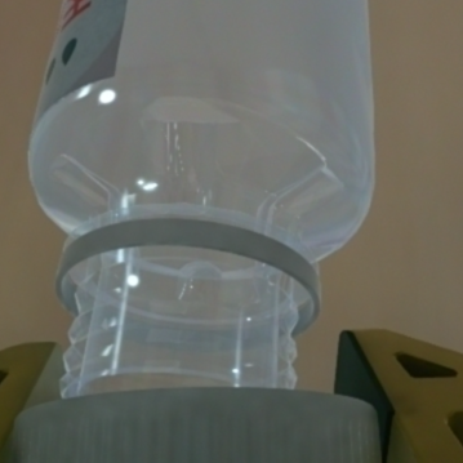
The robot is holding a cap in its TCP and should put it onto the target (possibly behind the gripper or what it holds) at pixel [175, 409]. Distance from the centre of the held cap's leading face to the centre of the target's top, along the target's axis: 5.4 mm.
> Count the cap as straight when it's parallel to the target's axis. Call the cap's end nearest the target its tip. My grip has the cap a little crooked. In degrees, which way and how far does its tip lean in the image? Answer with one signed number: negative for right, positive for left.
5.6°
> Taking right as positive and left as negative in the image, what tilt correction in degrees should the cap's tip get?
5.6°
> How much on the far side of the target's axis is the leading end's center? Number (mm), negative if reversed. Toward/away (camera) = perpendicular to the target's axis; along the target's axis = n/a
-16.8
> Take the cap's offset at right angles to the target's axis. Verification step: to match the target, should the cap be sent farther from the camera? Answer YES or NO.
YES
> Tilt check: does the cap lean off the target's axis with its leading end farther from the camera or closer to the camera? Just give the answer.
Closer
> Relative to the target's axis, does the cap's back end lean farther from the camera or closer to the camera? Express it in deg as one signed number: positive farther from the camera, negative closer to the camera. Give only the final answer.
7.1
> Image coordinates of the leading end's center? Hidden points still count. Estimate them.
(198, 419)
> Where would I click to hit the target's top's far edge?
(173, 441)
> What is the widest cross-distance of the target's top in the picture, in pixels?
241 px
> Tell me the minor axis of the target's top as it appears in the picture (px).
71 px
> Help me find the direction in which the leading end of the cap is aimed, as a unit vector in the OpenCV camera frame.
[-0.03, -0.86, 0.52]
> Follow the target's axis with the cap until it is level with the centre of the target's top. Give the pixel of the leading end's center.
(203, 364)
